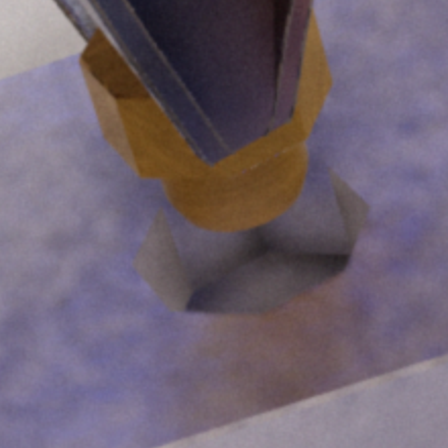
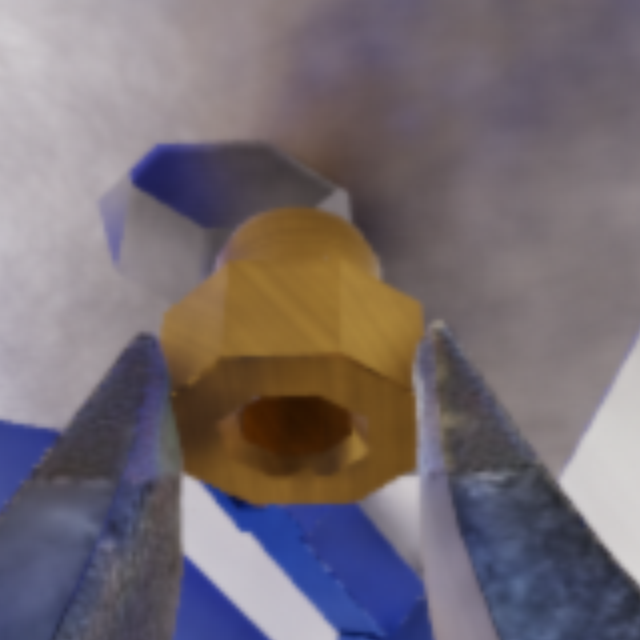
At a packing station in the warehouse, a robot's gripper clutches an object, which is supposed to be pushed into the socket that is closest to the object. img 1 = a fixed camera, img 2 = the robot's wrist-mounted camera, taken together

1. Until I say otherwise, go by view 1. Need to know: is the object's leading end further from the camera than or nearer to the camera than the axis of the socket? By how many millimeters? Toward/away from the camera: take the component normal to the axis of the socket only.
further, 7.1 mm
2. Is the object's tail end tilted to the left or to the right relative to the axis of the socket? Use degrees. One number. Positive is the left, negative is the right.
-1
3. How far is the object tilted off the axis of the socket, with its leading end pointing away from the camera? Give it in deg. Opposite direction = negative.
-1
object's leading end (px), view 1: (242, 192)
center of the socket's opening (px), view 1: (249, 235)
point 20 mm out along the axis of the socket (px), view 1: (201, 88)
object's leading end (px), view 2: (298, 254)
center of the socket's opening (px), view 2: (227, 235)
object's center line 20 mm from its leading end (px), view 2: (294, 419)
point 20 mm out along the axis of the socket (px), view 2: (212, 397)
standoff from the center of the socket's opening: 0.4 mm
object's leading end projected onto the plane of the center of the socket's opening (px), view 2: (298, 251)
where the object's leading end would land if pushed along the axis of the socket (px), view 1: (243, 195)
